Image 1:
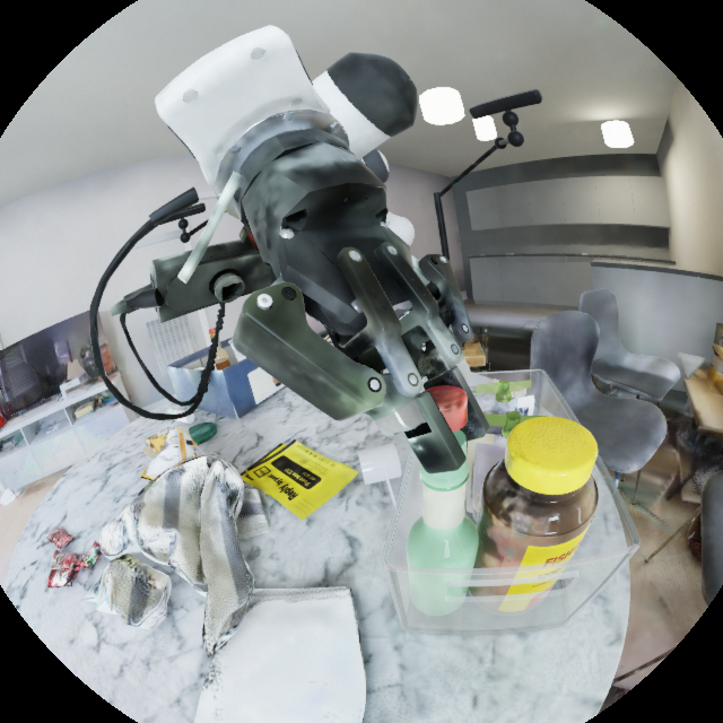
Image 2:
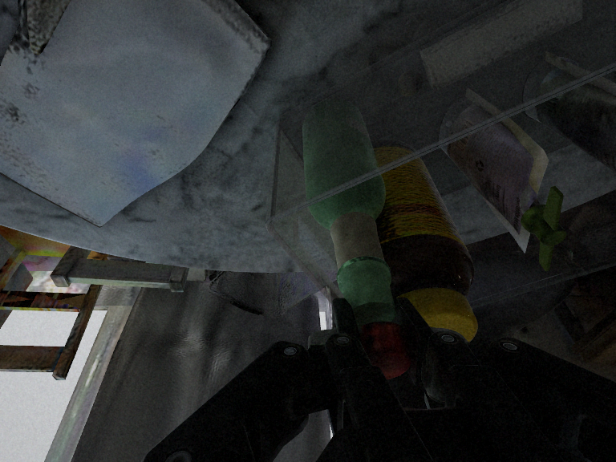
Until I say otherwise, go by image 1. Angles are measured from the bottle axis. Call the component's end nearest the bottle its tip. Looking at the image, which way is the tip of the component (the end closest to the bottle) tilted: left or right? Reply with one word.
right

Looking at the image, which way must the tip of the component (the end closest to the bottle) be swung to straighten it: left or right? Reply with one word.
left

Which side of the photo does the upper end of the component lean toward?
The left.
